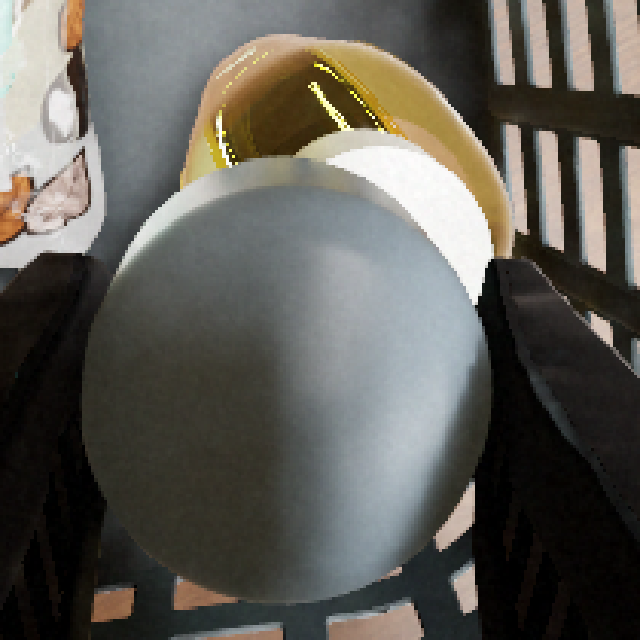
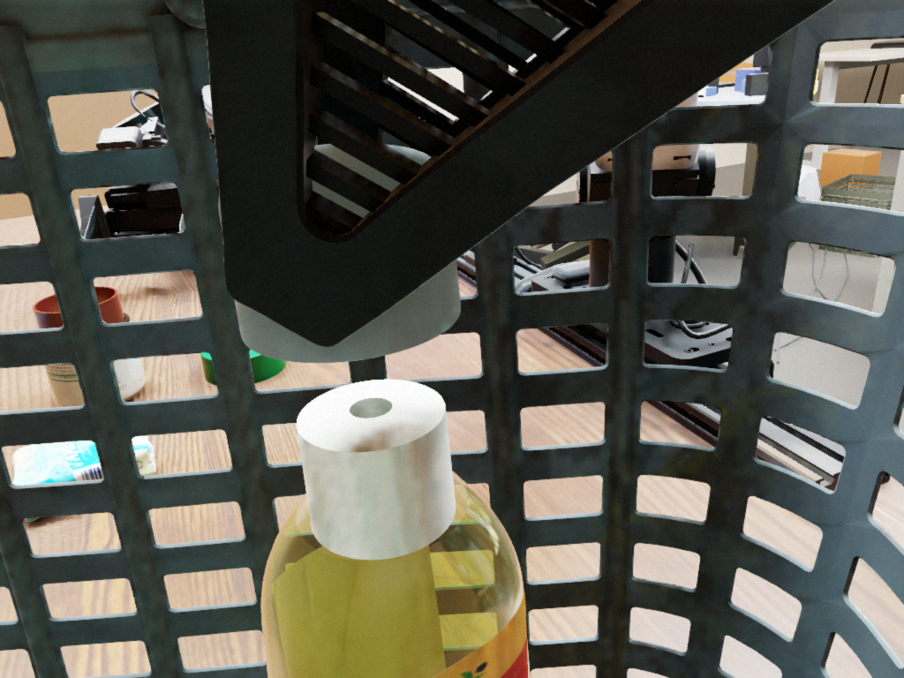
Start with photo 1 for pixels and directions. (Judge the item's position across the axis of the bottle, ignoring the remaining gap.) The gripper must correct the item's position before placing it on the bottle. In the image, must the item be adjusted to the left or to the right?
To the right
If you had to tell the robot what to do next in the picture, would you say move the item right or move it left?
I'd say move it right.
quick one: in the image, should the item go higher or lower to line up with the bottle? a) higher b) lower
a
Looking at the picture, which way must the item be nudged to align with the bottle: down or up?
Up
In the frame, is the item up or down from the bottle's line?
It's down from the line in the frame.
